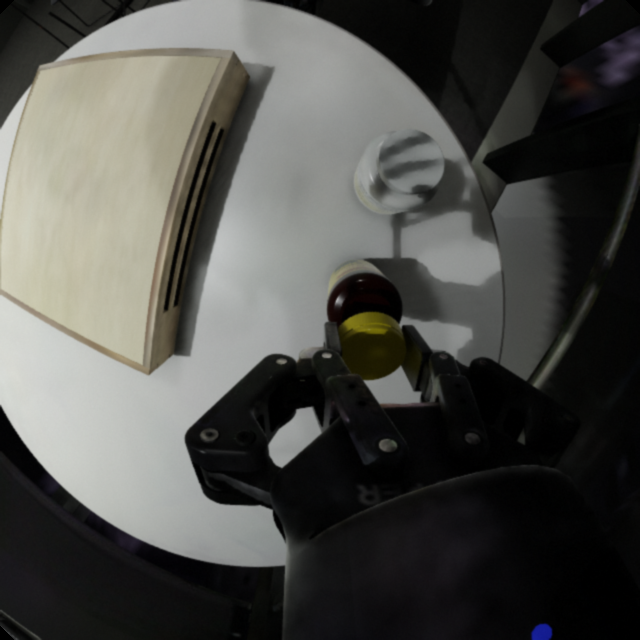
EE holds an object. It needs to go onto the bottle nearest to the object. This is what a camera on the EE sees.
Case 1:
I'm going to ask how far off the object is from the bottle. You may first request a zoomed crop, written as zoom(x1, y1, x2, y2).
zoom(290, 240, 440, 390)
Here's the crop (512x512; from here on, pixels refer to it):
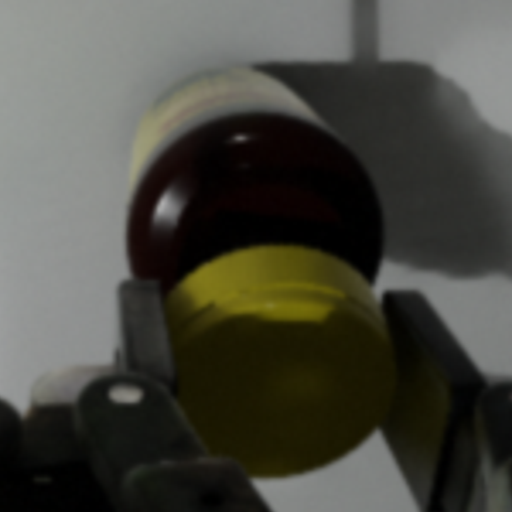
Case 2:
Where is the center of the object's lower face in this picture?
(267,340)
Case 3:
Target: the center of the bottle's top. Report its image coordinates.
(268,274)
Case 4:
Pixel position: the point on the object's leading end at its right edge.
(381,309)
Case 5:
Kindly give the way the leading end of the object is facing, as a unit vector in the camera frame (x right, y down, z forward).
[-0.01, -0.60, 0.80]
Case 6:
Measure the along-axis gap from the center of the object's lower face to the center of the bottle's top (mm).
8.9
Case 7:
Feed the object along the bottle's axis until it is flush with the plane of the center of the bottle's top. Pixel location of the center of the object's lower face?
(261,322)
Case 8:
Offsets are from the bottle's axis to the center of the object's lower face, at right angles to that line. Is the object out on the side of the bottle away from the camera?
Yes
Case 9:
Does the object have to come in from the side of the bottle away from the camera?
Yes
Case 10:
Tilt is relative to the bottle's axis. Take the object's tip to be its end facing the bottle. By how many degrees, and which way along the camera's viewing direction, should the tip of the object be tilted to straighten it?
19° away from the camera
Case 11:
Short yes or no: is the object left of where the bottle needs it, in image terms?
Yes
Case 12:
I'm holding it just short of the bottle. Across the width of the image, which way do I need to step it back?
To the right.
